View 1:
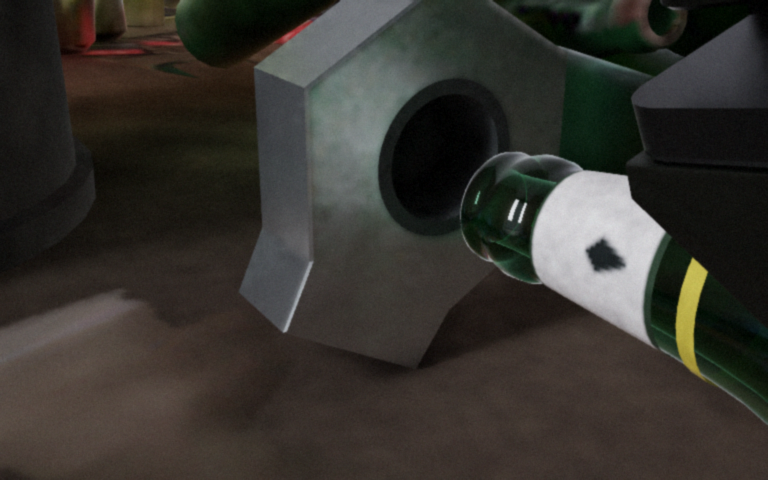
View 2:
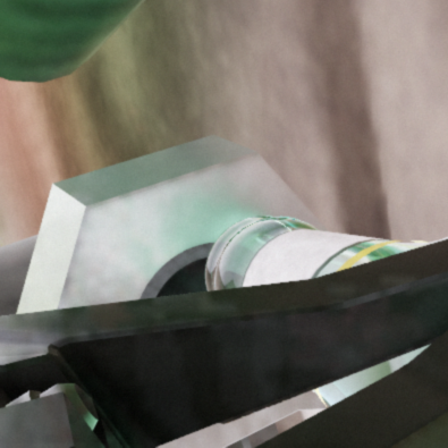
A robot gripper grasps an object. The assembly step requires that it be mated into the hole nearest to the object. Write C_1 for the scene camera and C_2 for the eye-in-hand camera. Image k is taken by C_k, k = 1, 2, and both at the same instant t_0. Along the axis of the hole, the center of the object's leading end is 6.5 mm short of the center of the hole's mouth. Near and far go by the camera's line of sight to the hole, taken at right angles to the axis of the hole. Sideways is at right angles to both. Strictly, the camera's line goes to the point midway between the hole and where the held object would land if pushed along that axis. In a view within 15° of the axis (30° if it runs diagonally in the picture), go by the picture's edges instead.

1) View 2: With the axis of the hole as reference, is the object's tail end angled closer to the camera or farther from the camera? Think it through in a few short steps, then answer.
If it were straight, the object would be seen about 32° from end-on
It's seen about 27° from end-on
Its tail end leans 32 - 27 = 5° closer to the camera, so its leading end points farther from the camera
Answer: Closer
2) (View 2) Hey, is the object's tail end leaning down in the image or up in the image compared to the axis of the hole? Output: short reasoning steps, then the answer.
Leading end at [254, 268]
10 mm back along its center line: [272, 277]
If it were straight, that would be at [274, 280]
The difference has a component of 1.5 px up in the image
At about 4.36 px/mm, that's 1.5 / 4.36 = 0.3 mm
Its tail end leans asin(0.3 / 10) = 2° that way, so its leading end points down in the image
Answer: Up
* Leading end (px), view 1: [497, 204]
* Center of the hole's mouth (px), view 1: [446, 159]
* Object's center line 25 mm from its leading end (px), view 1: [579, 232]
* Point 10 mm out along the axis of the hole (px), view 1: [472, 170]
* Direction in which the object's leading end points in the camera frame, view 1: [-0.61, -0.28, 0.74]
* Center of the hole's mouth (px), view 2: [209, 317]
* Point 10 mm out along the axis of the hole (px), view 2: [228, 330]
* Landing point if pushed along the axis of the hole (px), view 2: [242, 261]
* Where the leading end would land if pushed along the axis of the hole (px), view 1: [480, 196]
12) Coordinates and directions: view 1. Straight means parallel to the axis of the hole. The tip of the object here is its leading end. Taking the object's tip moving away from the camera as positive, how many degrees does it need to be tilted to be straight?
4°
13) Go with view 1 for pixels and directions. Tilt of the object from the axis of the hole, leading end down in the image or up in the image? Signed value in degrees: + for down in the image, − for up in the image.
4
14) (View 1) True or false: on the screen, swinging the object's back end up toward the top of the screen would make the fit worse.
True
